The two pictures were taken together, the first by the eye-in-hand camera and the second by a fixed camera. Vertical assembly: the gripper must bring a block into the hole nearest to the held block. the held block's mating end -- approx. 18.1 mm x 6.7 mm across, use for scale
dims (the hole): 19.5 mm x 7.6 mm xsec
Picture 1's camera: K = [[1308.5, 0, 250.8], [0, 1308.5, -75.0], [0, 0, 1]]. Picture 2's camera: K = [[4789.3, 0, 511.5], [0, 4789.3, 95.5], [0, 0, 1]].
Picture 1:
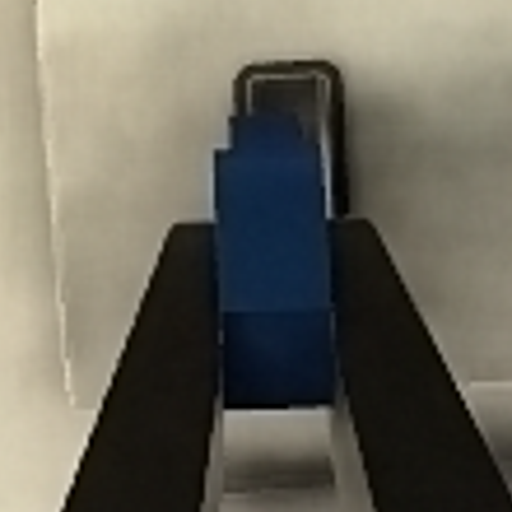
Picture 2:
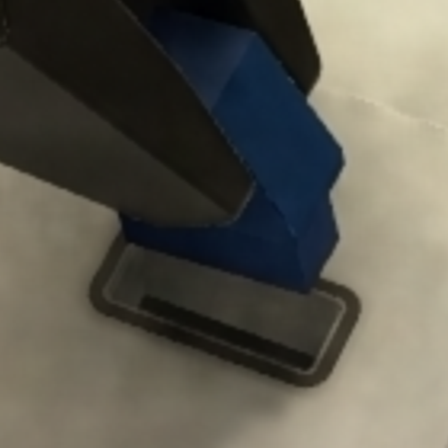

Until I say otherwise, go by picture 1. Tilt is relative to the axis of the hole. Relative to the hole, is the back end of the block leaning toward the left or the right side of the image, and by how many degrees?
Toward the left side, 2 degrees
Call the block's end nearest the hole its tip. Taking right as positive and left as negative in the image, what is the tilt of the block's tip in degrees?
2°
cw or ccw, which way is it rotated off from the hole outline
cw
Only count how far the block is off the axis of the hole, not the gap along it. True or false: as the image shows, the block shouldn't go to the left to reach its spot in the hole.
True
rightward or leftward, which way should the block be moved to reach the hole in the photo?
rightward
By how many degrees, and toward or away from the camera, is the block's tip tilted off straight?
10 degrees, toward the camera.
